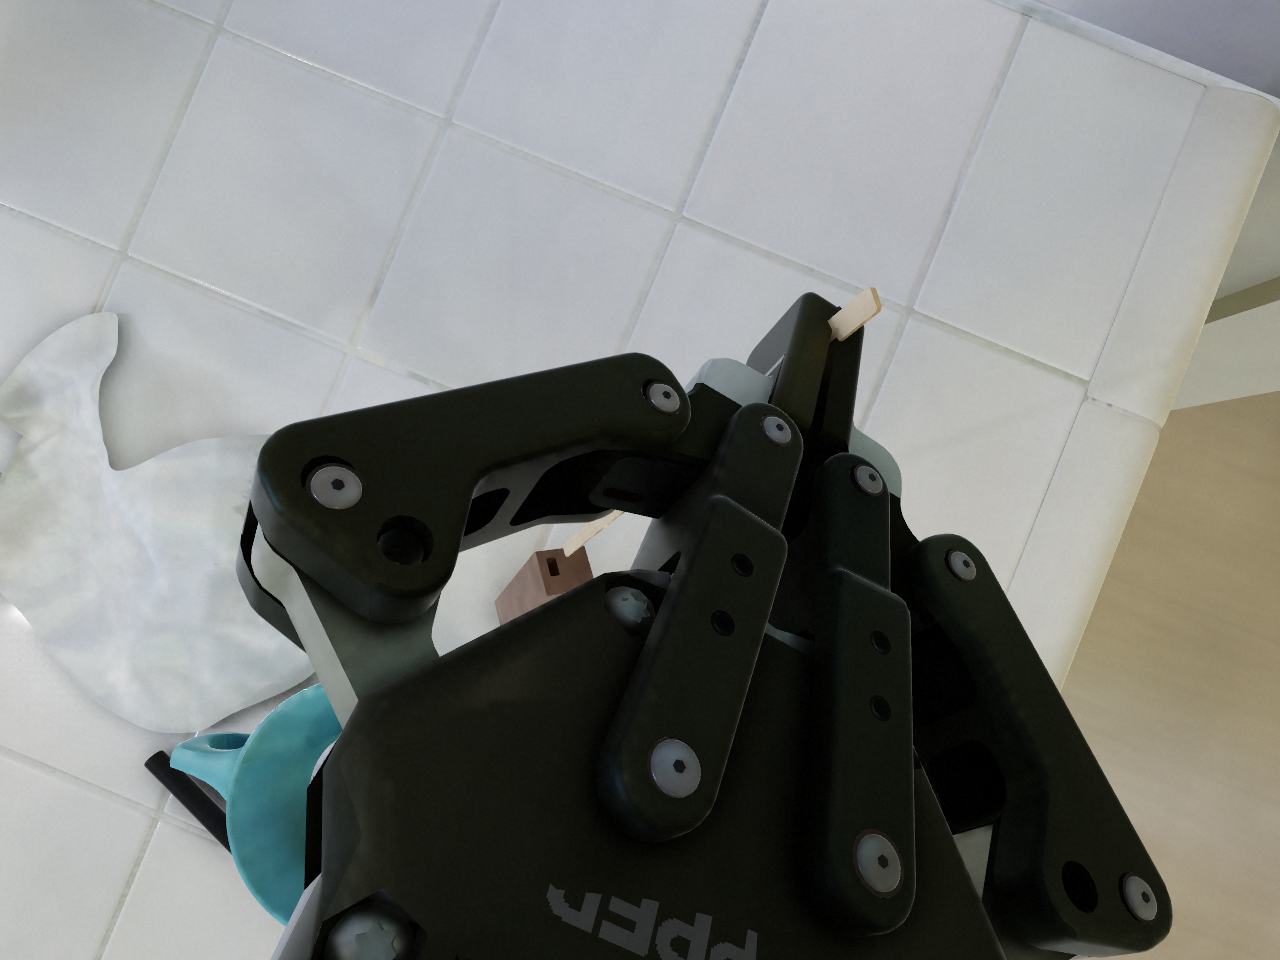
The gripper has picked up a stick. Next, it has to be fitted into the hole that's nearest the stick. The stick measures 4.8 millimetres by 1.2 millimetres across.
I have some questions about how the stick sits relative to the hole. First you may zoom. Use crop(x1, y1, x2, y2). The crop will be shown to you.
crop(520, 500, 640, 620)
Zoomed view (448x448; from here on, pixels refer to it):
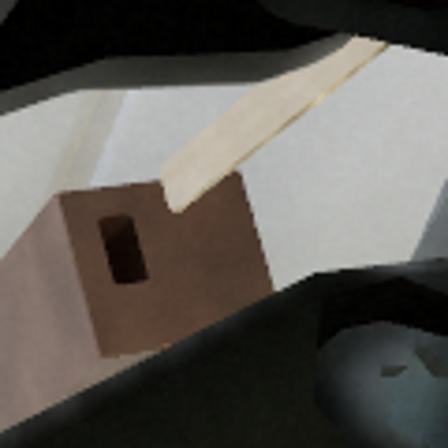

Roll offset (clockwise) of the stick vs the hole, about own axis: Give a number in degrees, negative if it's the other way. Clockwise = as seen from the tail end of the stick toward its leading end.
-2

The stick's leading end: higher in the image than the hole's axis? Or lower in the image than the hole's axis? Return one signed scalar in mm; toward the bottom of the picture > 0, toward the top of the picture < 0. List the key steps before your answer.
Leading end at (170, 188), hole at (123, 249)
Gap along the axis ≈ 18.8 mm
Pushed straight in, it lands at (104, 263)
Its miss has a component of 17.4 px toward the bottom of the picture
Scale that way ≈ 9.18 px/mm
Offset = 17.4 / 9.18 = 1.9 mm
=> +1.9

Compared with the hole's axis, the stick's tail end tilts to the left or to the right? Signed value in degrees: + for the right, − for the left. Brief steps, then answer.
Leading end at (170, 188)
30 mm back along its center line: (271, 106)
If it were straight, that would be at (289, 52)
The difference has a component of 15.0 px to the left
At about 10.91 px/mm, that's 15.0 / 10.91 = 1.4 mm
Its tail end leans asin(1.4 / 30) = 3° that way, so its leading end points to the right
=> -3

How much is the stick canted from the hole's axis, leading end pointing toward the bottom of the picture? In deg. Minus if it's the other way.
-10

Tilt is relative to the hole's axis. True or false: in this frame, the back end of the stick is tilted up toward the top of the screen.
False

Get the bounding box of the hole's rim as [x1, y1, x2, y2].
[96, 213, 149, 285]

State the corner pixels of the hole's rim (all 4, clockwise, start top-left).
(96, 217), (131, 213), (149, 280), (114, 285)

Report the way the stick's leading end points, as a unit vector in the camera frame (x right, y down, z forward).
[-0.37, 0.31, 0.88]

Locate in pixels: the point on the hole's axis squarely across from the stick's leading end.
(189, 174)
